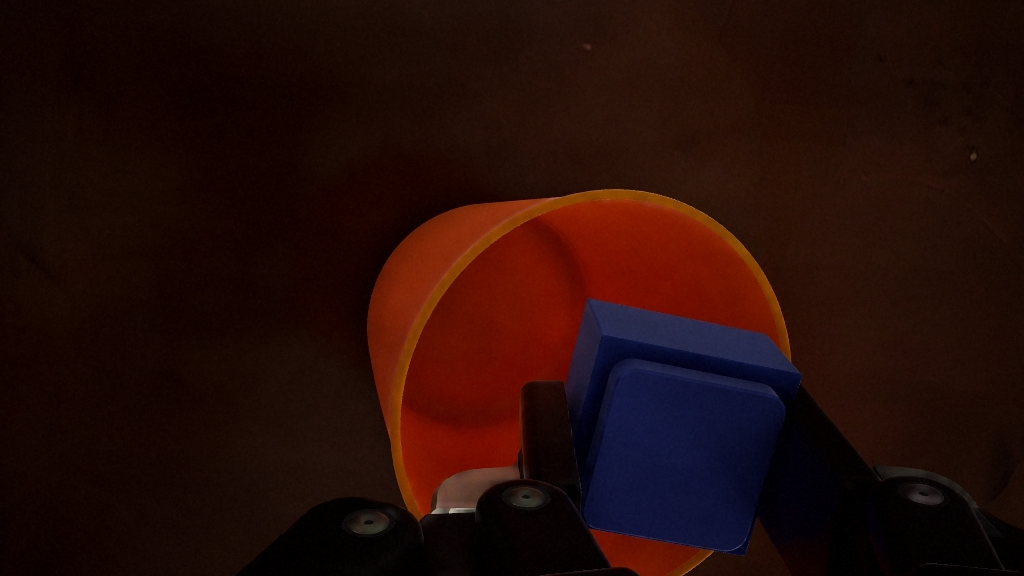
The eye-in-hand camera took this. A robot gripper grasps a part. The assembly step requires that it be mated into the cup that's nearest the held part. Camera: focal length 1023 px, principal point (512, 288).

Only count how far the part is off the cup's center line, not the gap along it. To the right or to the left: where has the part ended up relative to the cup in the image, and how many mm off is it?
To the right, 6 mm
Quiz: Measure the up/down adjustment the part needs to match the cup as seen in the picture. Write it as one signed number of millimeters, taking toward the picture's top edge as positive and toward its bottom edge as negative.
-3 mm
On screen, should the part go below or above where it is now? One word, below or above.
below
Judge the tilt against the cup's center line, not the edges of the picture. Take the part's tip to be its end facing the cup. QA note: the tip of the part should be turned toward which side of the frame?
Left
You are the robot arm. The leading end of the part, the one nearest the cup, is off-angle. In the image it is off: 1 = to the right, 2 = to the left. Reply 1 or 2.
1
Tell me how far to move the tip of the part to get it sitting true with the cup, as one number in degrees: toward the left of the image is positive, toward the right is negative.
15°
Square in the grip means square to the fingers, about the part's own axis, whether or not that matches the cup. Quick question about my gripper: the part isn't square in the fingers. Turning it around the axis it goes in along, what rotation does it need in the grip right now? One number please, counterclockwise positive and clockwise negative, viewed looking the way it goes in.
11°
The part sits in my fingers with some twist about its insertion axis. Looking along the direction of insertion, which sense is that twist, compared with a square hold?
Clockwise
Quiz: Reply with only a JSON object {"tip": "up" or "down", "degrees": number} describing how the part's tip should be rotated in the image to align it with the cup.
{"tip": "down", "degrees": 6}
